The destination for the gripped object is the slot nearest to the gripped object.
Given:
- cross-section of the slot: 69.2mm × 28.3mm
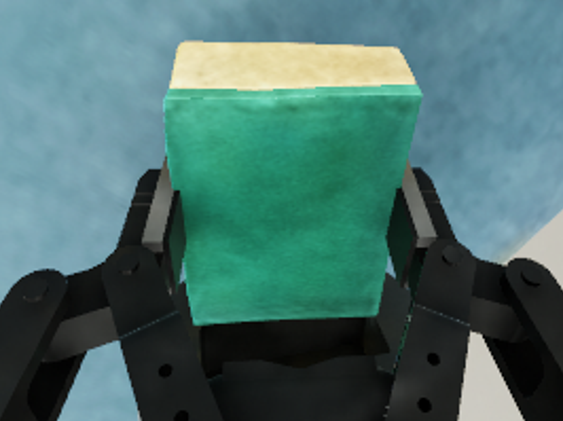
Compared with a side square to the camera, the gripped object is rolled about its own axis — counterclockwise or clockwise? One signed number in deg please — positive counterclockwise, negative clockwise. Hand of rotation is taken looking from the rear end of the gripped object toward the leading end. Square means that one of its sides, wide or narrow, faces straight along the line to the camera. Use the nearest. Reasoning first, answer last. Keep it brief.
Across its leading end, its midline runs from (195, 295) to (370, 287)
Square to the camera, that would run from (196, 290) to (371, 292)
So it's rolled about 4° counterclockwise
=> 4
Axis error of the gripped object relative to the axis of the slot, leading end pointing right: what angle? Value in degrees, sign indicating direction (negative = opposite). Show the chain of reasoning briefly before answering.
Leading end at (284, 291)
50 mm back along its center line: (287, 199)
If it were straight, that would be at (287, 178)
The difference has a component of 0.8 px right
At about 2.96 px/mm, that's 0.8 / 2.96 = 0.3 mm
Its rear end leans asin(0.3 / 50) = 0° that way
=> 0
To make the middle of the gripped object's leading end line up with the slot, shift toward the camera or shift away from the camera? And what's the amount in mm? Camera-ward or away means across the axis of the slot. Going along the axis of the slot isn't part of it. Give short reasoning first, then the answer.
Leading end at (284, 291), slot at (293, 337)
Gap along the axis ≈ 14.6 mm
Pushed straight in, it lands at (283, 319)
Its miss has a component of 17.7 px away from the camera
Scale that way ≈ 2.05 px/mm
Offset = 17.7 / 2.05 = 8.6 mm
=> Toward, 8.6 mm
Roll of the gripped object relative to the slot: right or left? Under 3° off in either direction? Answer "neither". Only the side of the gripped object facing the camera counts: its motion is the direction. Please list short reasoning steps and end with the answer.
Across its leading end, its midline runs from (195, 295) to (370, 287)
Matched to the slot, that would run from (195, 307) to (367, 276)
So it's rolled about 9° left
=> Left
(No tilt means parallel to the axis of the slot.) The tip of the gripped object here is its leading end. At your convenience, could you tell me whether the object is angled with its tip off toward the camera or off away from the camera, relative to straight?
Away
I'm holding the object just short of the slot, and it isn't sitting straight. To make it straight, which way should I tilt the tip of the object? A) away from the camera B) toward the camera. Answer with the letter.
B
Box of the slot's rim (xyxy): [198, 297, 391, 388]
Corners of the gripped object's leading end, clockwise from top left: (199, 265), (364, 259), (376, 318), (191, 328)
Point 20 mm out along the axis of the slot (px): (294, 296)
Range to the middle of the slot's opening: 20.3 cm
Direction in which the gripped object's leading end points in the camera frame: [-0.05, 0.82, 0.57]
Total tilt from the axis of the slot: 13°
